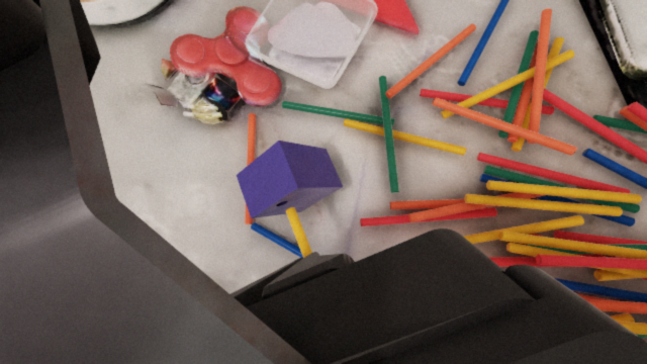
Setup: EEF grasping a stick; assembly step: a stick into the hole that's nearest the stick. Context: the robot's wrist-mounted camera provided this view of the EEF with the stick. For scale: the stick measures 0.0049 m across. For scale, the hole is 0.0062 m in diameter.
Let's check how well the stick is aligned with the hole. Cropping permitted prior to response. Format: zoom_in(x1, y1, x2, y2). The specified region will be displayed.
zoom_in(220, 170, 330, 280)
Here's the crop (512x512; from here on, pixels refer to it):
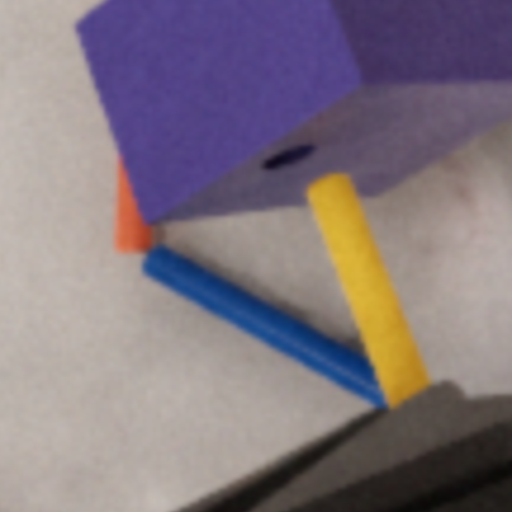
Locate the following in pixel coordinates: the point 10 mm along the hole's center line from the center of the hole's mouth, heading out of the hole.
(321, 241)
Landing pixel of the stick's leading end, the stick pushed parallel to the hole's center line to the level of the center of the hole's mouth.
(311, 143)
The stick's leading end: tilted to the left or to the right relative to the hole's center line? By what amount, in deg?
0°
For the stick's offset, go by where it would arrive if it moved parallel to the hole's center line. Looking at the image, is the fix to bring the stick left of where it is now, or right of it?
The fix is to bring it left.
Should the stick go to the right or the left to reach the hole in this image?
The left
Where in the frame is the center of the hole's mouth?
(289, 156)
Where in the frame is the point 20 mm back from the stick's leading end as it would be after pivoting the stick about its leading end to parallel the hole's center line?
(396, 358)
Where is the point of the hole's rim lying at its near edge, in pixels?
(286, 150)
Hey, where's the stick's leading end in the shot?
(326, 181)
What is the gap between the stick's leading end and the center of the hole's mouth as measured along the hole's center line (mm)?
5 mm
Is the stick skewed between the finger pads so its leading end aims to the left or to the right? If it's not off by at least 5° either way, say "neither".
neither
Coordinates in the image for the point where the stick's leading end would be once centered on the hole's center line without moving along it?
(303, 195)
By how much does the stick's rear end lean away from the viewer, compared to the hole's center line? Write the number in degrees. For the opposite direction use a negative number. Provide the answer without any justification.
-4
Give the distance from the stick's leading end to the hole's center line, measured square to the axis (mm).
3 mm
